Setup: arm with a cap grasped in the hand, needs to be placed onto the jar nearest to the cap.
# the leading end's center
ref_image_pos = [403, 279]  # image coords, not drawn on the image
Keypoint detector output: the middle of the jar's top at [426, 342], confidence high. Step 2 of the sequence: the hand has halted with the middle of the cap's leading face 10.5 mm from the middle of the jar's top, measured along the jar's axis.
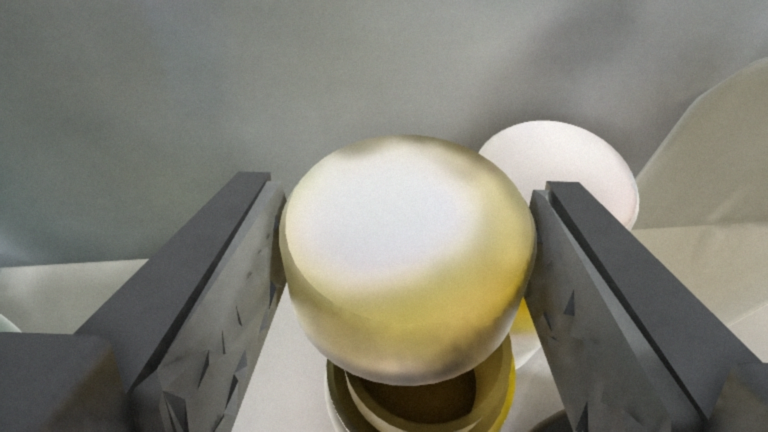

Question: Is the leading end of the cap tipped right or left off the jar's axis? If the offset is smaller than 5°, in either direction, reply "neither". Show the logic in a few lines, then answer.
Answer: Leading end at [403, 279]
10 mm back along its center line: [406, 236]
If it were straight, that would be at [407, 246]
The difference has a component of 2.9 px left
At about 7.94 px/mm, that's 2.9 / 7.94 = 0.4 mm
Its tail end leans asin(0.4 / 10) = 2° that way, so its leading end points right
=> neither
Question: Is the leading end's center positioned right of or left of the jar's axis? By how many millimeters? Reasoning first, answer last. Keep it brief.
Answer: Leading end at [403, 279], jar at [426, 342]
Gap along the axis ≈ 10.5 mm
Pushed straight on, it lands at [400, 307]
Its miss has a component of 32.4 px left
Scale that way ≈ 6.4 px/mm
Offset = 32.4 / 6.4 = 5.1 mm
=> 5.1 mm left
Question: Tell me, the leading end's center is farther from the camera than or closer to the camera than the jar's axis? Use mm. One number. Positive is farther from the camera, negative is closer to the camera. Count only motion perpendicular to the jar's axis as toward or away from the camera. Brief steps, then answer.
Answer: Leading end at [403, 279], jar at [426, 342]
Gap along the axis ≈ 10.5 mm
Pushed straight on, it lands at [400, 307]
Its miss has a component of 29.6 px farther from the camera
Scale that way ≈ 6.11 px/mm
Offset = 29.6 / 6.11 = 4.8 mm
=> 4.8
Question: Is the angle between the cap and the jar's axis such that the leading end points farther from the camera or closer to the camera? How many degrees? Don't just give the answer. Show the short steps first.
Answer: If it were straight, the cap would be seen about 25° from end-on
It's seen about 33° from end-on
Its tail end leans 33 - 25 = 8° farther from the camera, so its leading end points closer to the camera
=> 8° closer
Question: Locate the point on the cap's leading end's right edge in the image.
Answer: [516, 300]
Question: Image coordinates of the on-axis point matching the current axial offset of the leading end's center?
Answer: [433, 319]
